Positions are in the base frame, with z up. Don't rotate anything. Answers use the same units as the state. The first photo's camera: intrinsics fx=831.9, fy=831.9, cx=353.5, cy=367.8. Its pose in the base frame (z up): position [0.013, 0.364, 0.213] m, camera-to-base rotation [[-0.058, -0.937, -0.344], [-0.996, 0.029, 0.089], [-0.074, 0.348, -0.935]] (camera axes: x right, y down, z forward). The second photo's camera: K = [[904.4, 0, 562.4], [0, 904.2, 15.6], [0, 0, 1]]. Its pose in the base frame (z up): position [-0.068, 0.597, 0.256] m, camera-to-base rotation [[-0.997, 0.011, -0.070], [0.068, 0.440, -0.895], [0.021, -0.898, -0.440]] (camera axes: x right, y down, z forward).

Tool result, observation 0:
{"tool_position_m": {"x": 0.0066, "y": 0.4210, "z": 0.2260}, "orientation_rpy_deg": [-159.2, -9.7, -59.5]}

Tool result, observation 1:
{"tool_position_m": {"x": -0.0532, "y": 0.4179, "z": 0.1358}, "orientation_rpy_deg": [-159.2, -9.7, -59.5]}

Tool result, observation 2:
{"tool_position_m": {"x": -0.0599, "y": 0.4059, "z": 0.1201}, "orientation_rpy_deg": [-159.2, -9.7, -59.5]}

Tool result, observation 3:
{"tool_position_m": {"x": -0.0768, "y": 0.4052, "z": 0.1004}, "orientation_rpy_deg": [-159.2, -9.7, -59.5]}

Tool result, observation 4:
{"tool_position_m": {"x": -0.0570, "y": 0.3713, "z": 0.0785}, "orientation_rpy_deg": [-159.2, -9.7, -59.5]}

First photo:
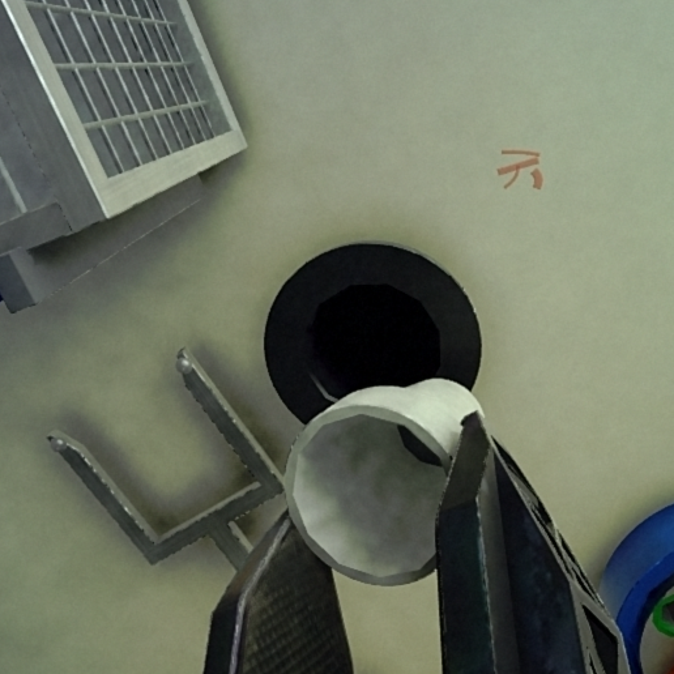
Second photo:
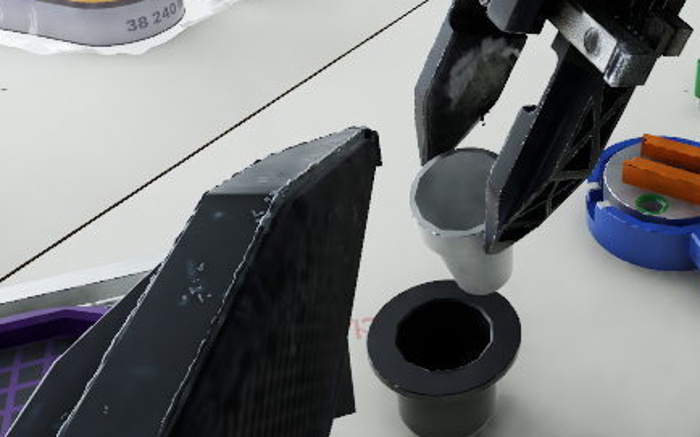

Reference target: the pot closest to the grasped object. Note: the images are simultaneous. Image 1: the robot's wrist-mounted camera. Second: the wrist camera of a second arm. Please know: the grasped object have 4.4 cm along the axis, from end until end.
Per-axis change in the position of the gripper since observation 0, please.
{"x": -0.0636, "y": -0.0497, "z": -0.1475}
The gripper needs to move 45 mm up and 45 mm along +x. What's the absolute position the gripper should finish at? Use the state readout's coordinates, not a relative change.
{"x": -0.0120, "y": 0.3713, "z": 0.1235}
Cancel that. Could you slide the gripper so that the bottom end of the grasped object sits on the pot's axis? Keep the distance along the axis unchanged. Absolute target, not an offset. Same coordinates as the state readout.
{"x": -0.0443, "y": 0.3864, "z": 0.0785}
